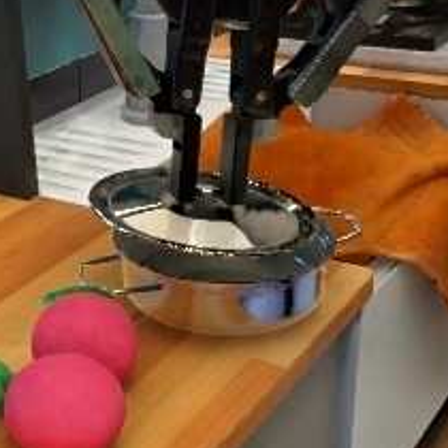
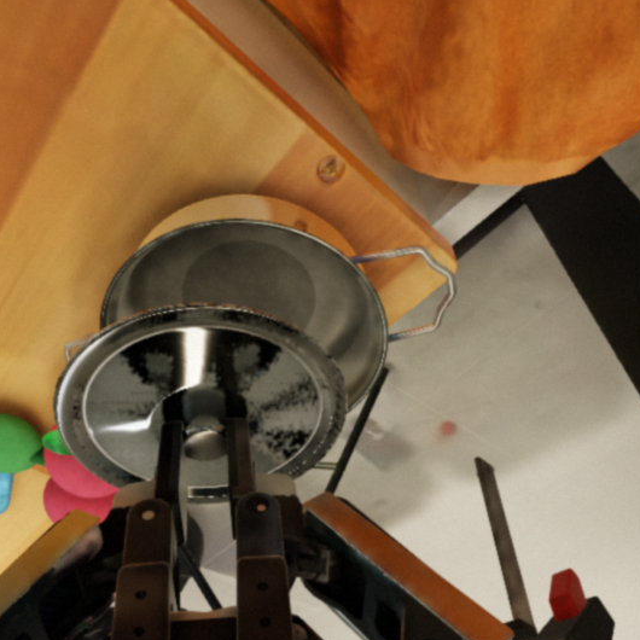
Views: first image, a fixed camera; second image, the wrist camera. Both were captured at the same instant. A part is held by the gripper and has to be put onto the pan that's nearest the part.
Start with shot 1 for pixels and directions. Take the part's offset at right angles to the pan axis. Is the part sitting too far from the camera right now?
No
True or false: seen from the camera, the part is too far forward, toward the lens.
True
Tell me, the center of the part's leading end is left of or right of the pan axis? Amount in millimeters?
Left, 9.3 mm
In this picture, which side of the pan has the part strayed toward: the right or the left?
It has strayed toward the left.
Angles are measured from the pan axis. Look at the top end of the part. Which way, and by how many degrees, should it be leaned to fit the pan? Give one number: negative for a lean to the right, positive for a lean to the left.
+7°
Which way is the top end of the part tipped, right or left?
It's tipped right.
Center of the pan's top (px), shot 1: (222, 234)
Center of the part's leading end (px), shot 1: (201, 212)
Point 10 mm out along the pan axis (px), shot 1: (222, 213)
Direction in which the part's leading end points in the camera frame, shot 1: [-0.06, 0.93, 0.36]
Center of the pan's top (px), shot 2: (244, 351)
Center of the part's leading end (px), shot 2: (204, 416)
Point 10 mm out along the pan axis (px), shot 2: (242, 370)
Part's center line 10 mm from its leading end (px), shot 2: (205, 438)
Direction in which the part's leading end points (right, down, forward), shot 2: [-0.09, -0.73, 0.68]
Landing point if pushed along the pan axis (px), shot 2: (210, 380)
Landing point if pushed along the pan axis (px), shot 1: (200, 249)
